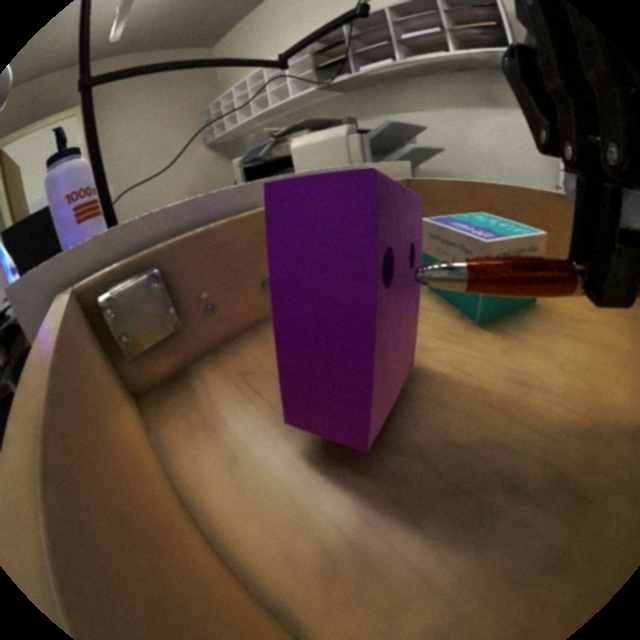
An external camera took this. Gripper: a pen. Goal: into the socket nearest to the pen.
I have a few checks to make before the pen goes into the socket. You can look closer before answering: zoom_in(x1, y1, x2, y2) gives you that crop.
zoom_in(290, 160, 550, 420)
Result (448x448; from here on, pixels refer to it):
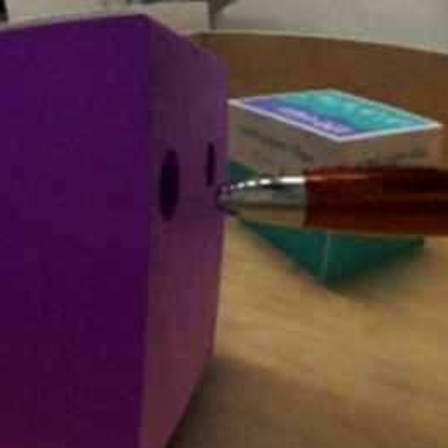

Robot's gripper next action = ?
Swing the pen's tail end 6 deg down in the image and 13 deg toward the camera, pivoting on its leading end. Move the pen 1.5 mm up in the image and 4.3 mm toward the camera. Then guide it straight in.
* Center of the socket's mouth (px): [170, 185]
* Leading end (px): [215, 198]
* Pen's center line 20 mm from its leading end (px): [326, 199]
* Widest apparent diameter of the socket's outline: 74 px
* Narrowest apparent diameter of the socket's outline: 20 px
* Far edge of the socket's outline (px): [179, 186]
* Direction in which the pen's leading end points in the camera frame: [-0.96, 0.00, 0.29]
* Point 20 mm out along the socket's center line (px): [289, 196]
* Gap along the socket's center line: 7.0 mm
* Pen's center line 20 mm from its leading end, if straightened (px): [330, 211]
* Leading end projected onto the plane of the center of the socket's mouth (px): [176, 195]
